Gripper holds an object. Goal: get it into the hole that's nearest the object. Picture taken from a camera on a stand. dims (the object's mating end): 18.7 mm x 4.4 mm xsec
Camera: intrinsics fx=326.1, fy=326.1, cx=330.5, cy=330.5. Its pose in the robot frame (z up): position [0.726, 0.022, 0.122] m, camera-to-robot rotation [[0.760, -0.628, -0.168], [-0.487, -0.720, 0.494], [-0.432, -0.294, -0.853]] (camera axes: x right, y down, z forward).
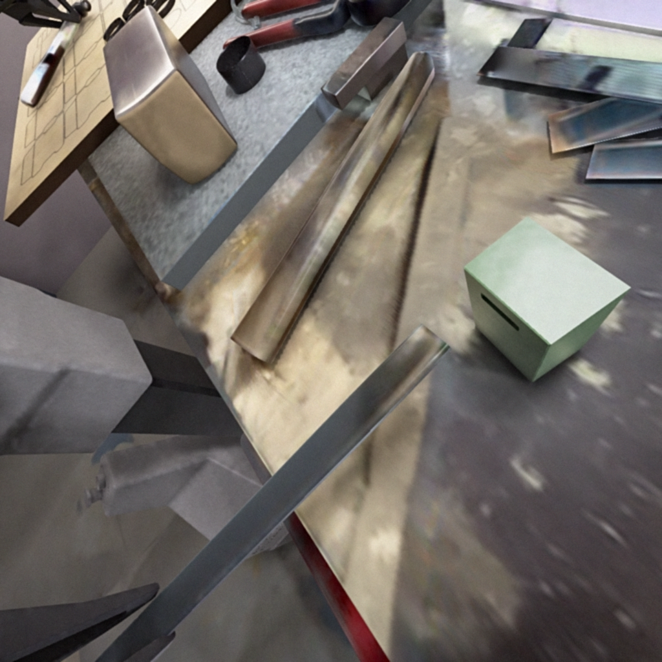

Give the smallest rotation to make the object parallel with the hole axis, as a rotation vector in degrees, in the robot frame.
[0, 3, -7]
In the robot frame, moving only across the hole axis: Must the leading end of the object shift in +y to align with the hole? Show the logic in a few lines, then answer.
Move down in the image ≈ 7.6 mm, along [0.00, -0.96, -0.29]
Move away from the camera ≈ 1.5 mm, along [0.00, 0.29, -0.96]
y: 7.6 × -0.96 + 1.5 × 0.29 = -6.9 mm
=> No
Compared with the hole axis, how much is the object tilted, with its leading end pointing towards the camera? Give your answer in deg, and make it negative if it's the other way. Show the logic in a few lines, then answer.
Leading end at (436, 335)
50 mm back along its center line: (353, 419)
If it were straight, that would be at (342, 407)
The difference has a component of 0.5 px away from the camera
At about 0.65 px/mm, that's 0.5 / 0.65 = 0.8 mm
Its tail end leans asin(0.8 / 50) = 1° that way, so its leading end points towards the camera
=> 1
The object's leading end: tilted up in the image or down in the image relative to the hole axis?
Up
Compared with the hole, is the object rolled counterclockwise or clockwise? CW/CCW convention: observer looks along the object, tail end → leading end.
Counterclockwise
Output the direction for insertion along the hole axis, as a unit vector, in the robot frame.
[1.00, 0.00, 0.00]
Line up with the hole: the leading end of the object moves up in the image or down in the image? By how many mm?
7.6 mm down
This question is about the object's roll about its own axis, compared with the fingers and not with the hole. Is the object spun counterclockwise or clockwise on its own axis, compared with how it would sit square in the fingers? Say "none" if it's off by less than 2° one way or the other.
Counterclockwise
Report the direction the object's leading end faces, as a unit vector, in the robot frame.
[0.99, 0.13, 0.05]
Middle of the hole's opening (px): (499, 311)
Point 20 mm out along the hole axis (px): (457, 343)
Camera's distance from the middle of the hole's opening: 14.5 cm
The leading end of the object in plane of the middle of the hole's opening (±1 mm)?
No
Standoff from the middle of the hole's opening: 24.5 mm
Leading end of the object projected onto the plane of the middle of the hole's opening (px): (486, 296)
